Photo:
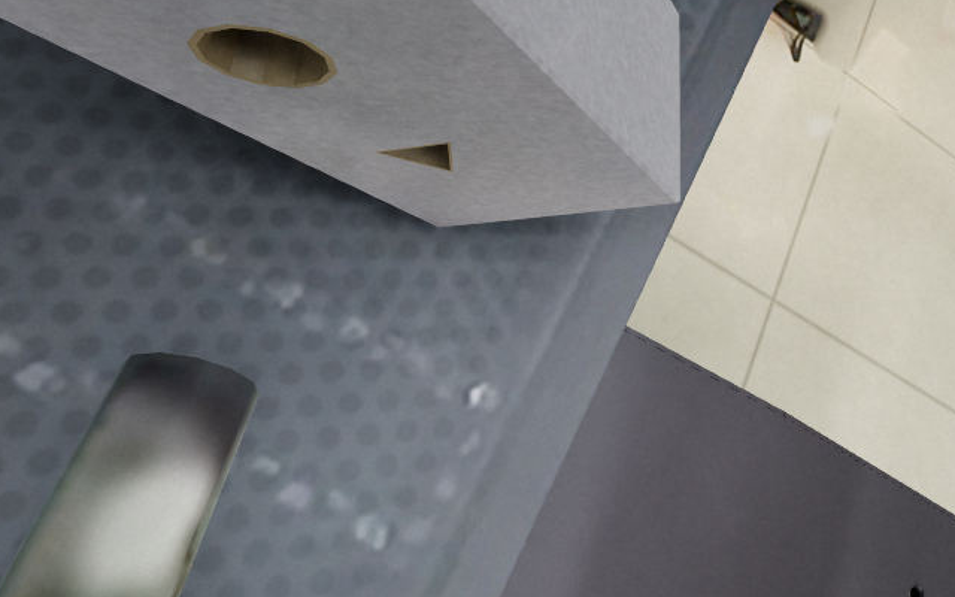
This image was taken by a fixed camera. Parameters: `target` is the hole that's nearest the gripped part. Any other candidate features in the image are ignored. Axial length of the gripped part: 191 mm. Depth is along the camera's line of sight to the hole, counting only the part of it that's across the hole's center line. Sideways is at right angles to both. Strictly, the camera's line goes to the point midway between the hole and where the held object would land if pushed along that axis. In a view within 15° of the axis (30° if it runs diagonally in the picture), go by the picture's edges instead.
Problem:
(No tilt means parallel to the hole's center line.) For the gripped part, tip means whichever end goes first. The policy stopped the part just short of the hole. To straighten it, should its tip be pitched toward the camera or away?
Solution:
Its tip should be pitched toward the camera.
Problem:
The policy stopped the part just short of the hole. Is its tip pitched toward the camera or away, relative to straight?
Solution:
Its tip is pitched away from the camera.
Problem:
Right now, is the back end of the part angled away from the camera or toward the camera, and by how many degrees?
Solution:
Toward the camera, 13 degrees
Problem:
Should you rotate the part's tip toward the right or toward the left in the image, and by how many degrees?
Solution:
Toward the left, 13°
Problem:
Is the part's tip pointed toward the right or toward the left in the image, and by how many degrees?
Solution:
Toward the right, 13°
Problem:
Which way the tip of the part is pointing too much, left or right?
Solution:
It points too much to the right.
